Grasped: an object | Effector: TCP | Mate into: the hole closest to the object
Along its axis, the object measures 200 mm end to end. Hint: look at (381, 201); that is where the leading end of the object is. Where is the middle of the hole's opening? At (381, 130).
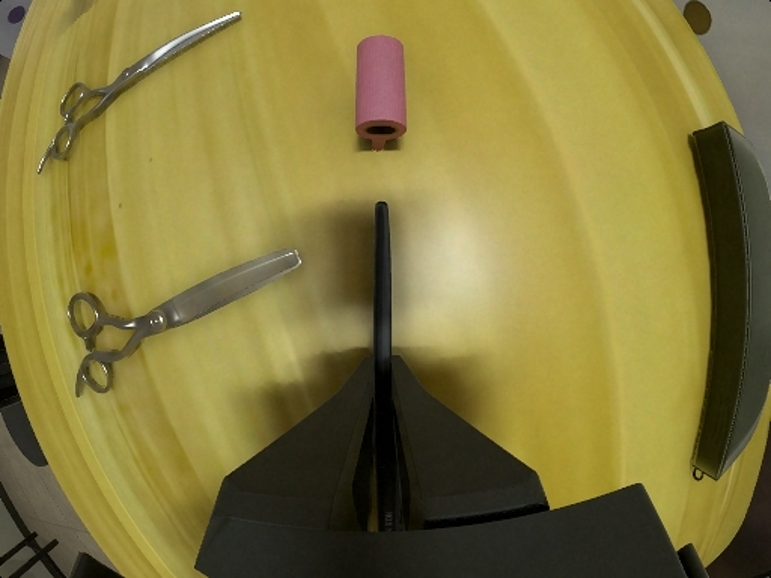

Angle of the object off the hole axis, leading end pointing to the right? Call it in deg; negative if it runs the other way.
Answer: 0.8
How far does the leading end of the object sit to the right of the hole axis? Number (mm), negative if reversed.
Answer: 0
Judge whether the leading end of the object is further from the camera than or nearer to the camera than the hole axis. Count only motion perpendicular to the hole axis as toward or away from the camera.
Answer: further
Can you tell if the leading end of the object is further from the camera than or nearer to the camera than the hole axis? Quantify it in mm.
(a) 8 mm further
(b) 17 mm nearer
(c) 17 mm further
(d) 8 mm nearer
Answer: a
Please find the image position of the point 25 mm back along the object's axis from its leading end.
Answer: (381, 271)
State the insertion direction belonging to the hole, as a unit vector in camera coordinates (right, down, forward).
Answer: [-0.01, -1.00, -0.05]
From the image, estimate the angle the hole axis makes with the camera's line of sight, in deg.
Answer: 65.4 degrees
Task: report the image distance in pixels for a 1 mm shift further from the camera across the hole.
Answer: 1.2
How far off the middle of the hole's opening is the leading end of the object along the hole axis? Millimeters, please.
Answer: 24 mm
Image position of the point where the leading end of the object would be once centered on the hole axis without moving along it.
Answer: (381, 196)
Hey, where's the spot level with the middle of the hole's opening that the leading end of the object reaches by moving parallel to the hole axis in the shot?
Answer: (380, 139)
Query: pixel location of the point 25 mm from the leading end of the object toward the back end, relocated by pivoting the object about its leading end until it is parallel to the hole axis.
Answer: (382, 271)
